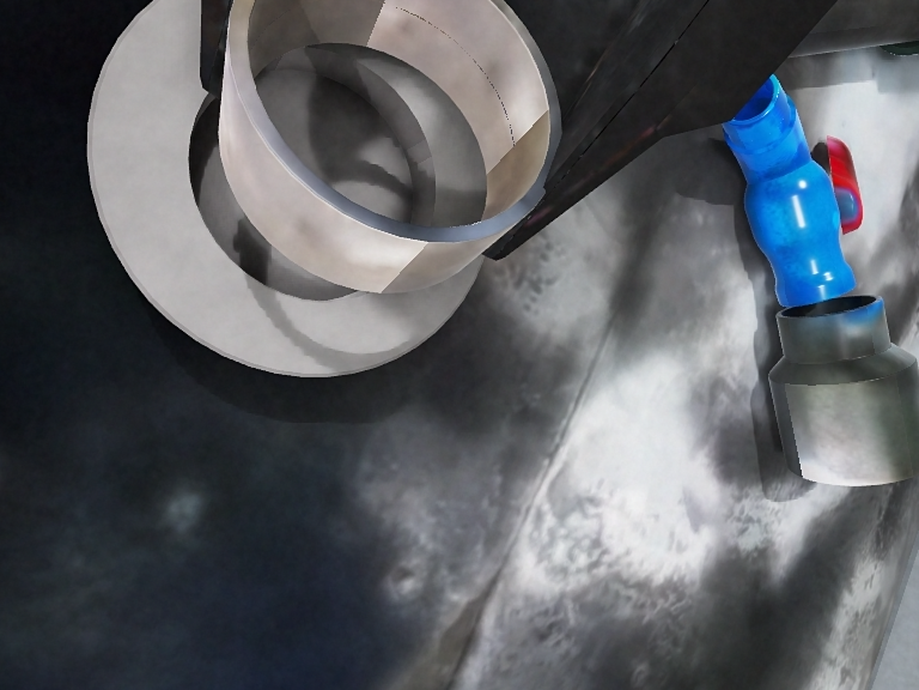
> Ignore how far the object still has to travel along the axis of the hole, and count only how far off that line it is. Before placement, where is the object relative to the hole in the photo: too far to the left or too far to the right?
It's too far to the right.
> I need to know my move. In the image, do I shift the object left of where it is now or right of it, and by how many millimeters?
Left of it, 1.5 mm
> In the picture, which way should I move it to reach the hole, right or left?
left
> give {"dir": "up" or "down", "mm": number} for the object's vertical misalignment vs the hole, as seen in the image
{"dir": "down", "mm": 1.0}
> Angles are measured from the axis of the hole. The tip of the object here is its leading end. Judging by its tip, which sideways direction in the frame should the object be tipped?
Left
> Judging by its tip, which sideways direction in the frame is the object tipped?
Right
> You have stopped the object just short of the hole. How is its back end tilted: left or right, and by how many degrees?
Left, 2°
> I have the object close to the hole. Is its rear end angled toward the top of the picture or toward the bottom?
Top
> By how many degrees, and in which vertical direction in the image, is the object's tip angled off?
17° down
